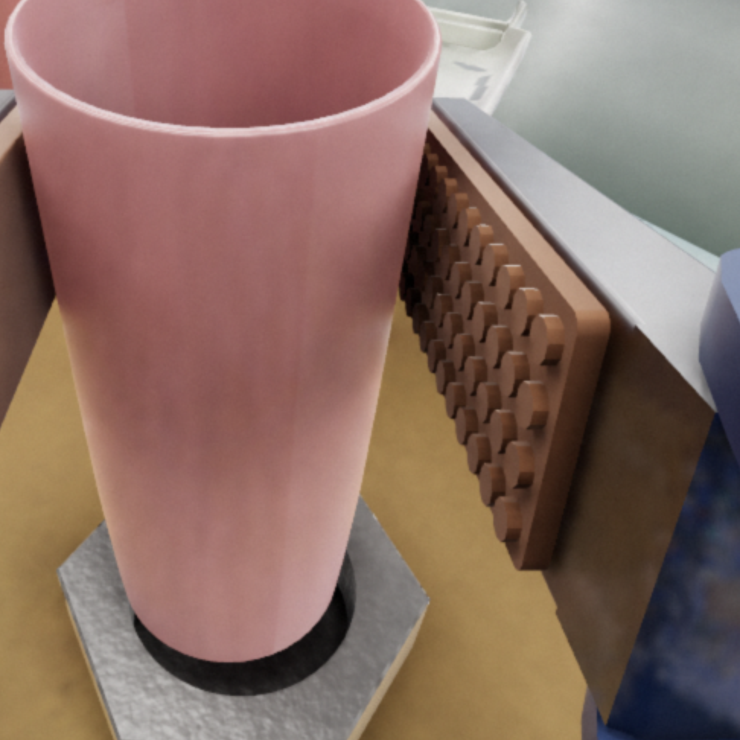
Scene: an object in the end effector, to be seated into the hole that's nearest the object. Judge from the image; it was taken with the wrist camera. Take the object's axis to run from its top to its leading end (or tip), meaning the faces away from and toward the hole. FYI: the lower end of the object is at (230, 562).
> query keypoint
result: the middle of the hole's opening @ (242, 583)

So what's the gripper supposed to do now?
Shift the object 2.0 mm to the right and 3.5 mm nearer to the camera. Then push it straight in.
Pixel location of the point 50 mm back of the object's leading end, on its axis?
(228, 353)
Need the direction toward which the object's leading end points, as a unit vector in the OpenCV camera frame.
[-0.03, 0.68, 0.73]
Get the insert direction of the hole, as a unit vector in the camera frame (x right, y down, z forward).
[-0.04, 0.67, 0.74]
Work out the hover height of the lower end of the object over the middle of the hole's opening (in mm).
0.4 mm
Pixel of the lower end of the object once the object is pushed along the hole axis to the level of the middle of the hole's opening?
(230, 564)
